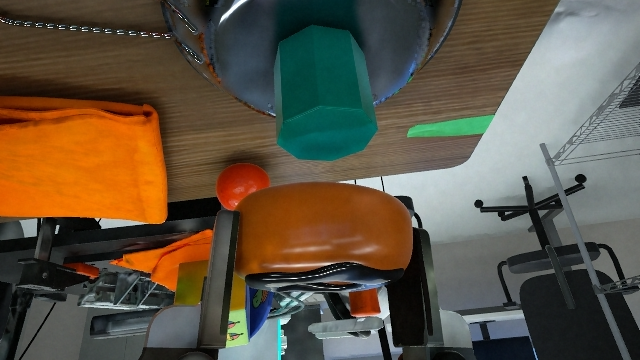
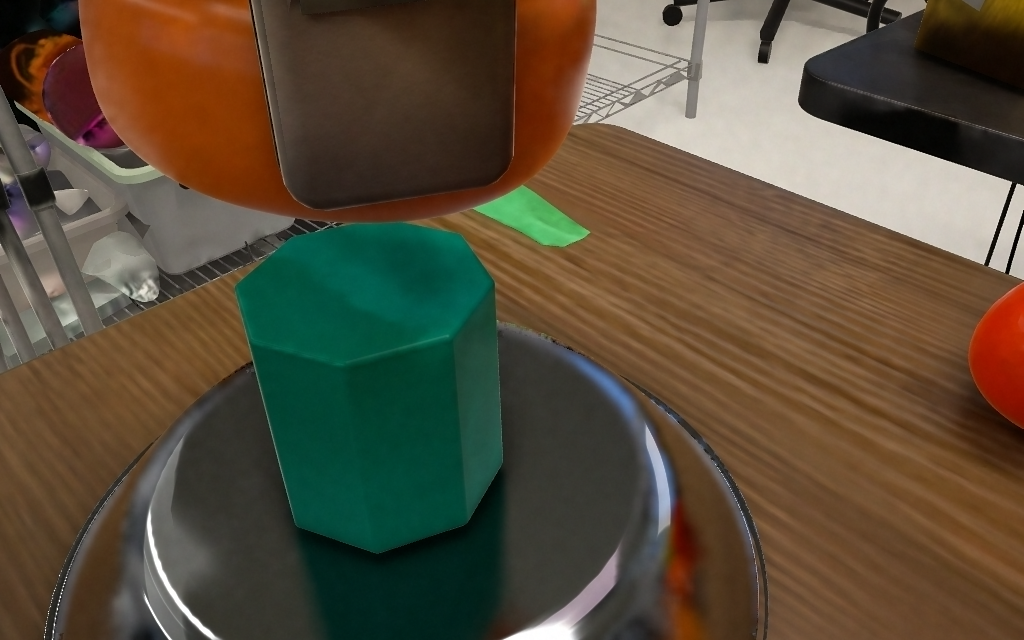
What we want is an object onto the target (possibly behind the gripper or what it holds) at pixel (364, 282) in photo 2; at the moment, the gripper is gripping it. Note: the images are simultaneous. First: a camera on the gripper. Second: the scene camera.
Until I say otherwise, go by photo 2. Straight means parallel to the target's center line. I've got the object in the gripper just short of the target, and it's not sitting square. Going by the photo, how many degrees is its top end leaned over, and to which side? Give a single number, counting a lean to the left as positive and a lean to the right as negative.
-6.2°
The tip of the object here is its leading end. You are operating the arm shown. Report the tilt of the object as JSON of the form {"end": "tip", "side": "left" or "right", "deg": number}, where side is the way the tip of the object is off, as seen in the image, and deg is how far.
{"end": "tip", "side": "left", "deg": 6.2}
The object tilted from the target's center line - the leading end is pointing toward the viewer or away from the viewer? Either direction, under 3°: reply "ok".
Away
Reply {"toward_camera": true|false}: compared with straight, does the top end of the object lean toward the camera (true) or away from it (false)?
{"toward_camera": true}
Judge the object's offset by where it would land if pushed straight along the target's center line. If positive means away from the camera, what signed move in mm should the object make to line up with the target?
+4.3 mm
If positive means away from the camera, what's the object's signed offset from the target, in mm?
-4.3 mm
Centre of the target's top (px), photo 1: [326, 137]
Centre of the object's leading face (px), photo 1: [321, 205]
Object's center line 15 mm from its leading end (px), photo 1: [320, 247]
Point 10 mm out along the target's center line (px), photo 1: [328, 160]
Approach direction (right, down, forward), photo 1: [-0.08, -0.90, 0.43]
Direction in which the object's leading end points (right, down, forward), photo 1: [0.02, -0.93, 0.37]
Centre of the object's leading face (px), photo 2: [350, 118]
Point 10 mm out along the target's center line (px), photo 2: [355, 225]
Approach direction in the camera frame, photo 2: [0.03, 0.80, 0.59]
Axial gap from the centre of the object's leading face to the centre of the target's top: 2.84 cm
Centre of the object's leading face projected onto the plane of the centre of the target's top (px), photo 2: [375, 296]
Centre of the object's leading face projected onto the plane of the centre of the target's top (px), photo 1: [315, 137]
